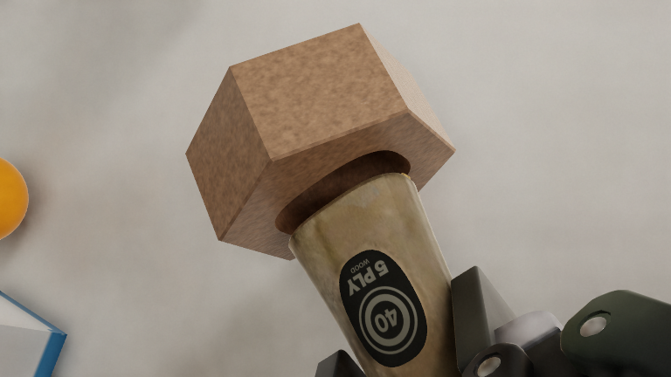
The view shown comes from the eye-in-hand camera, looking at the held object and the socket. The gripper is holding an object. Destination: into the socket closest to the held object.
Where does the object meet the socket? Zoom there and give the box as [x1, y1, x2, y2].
[200, 47, 530, 377]
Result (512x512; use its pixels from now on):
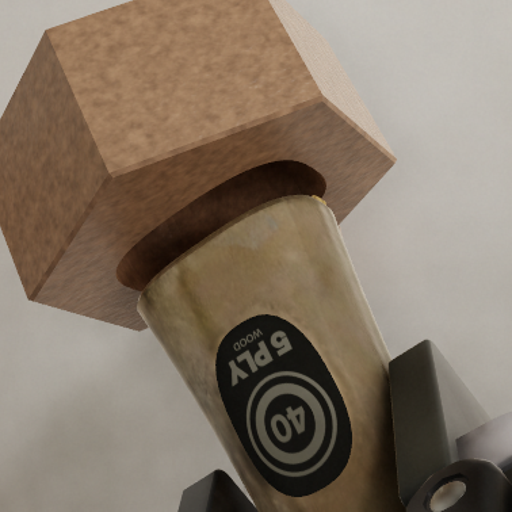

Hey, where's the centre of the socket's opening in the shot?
(219, 230)

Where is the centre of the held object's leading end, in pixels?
(230, 253)

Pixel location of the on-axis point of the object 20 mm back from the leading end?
(284, 362)

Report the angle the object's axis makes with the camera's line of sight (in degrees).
67.6

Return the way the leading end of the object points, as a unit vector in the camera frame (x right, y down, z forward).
[-0.40, -0.82, 0.41]

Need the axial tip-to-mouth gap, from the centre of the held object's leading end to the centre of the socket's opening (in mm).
3.0

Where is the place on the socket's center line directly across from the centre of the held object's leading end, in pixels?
(227, 245)

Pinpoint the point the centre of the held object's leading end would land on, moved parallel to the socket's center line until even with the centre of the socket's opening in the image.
(223, 237)

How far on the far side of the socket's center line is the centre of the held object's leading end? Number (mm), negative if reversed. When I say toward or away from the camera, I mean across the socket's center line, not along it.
3.1

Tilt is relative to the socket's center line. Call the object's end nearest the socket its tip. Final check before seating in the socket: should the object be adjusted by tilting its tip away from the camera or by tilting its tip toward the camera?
It should be adjusted by tilting its tip 1.5° away from the camera.

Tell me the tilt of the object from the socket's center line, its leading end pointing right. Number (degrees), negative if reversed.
0.0
